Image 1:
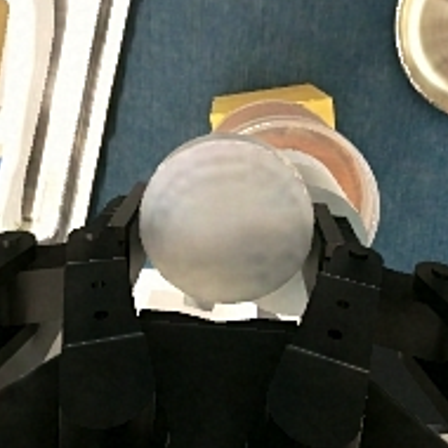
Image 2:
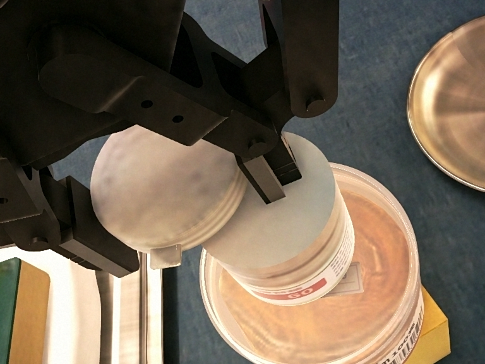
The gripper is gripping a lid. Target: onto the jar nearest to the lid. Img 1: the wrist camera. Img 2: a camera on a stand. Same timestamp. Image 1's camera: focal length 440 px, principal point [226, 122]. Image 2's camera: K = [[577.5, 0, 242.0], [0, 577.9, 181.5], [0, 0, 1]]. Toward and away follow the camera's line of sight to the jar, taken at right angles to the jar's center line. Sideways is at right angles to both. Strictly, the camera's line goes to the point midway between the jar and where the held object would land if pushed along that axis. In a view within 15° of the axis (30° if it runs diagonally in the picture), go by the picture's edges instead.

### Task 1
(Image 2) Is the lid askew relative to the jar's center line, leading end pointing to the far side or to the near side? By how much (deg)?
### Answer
1° to the near side

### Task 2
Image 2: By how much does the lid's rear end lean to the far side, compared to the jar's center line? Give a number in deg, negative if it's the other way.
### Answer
1

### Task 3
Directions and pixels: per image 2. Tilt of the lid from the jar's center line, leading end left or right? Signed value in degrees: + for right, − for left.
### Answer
1

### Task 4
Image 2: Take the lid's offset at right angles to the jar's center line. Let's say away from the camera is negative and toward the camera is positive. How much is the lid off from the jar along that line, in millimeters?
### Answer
-22 mm

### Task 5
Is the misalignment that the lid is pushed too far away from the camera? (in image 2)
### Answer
Yes

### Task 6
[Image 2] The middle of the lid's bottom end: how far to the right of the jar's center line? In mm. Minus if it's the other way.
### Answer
-19

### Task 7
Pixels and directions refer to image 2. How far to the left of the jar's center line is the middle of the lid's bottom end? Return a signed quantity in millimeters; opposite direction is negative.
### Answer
19
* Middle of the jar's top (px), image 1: [297, 252]
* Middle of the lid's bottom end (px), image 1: [227, 212]
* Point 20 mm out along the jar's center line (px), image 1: [307, 287]
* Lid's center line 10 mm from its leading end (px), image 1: [226, 225]
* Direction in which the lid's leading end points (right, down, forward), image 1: [0.03, -0.20, 0.98]
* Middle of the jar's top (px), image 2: [259, 195]
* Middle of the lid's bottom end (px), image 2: [175, 180]
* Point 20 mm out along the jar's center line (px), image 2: [239, 165]
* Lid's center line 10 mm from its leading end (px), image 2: [161, 166]
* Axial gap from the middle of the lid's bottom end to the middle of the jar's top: 4 mm
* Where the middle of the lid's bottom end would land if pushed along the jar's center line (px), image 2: [180, 186]
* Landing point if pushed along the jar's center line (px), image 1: [227, 206]

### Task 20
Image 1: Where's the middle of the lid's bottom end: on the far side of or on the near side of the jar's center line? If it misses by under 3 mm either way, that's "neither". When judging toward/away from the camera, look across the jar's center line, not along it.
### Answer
Near side

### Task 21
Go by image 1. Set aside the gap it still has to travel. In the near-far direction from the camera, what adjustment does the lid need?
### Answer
Move it farther from the camera.
